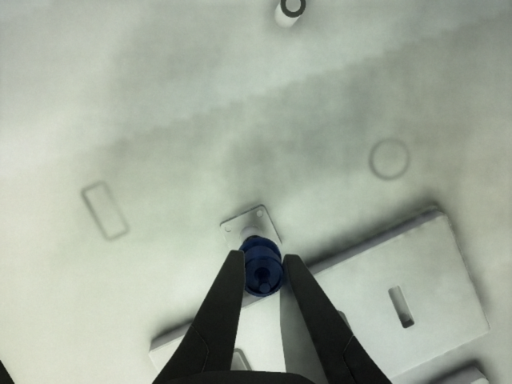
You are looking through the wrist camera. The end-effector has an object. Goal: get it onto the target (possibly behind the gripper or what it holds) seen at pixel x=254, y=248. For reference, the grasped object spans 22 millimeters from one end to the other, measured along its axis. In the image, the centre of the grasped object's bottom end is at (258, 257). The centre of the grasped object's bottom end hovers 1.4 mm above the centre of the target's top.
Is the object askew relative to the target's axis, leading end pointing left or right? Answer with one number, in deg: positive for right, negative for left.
+2
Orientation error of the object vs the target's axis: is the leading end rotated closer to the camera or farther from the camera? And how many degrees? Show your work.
Leading end at (258, 257)
20 mm back along its center line: (264, 285)
If it were straight, that would be at (264, 277)
The difference has a component of 6.9 px farther from the camera
At about 3.37 px/mm, that's 6.9 / 3.37 = 2.0 mm
Its back end leans asin(2.0 / 20) = 6° that way, so its leading end points closer to the camera
Answer: Closer, 6°
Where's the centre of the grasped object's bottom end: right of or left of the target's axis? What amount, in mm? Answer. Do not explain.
Right, 0.3 mm
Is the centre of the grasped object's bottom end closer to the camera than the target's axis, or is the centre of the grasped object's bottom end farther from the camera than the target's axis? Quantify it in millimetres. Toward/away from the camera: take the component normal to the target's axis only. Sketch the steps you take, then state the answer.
Leading end at (258, 257), target at (254, 248)
Gap along the axis ≈ 1.4 mm
Pushed straight on, it lands at (258, 256)
Its miss has a component of 8.5 px farther from the camera
Scale that way ≈ 2.95 px/mm
Offset = 8.5 / 2.95 = 2.9 mm
Answer: Farther, 2.9 mm
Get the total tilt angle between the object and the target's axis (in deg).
6°
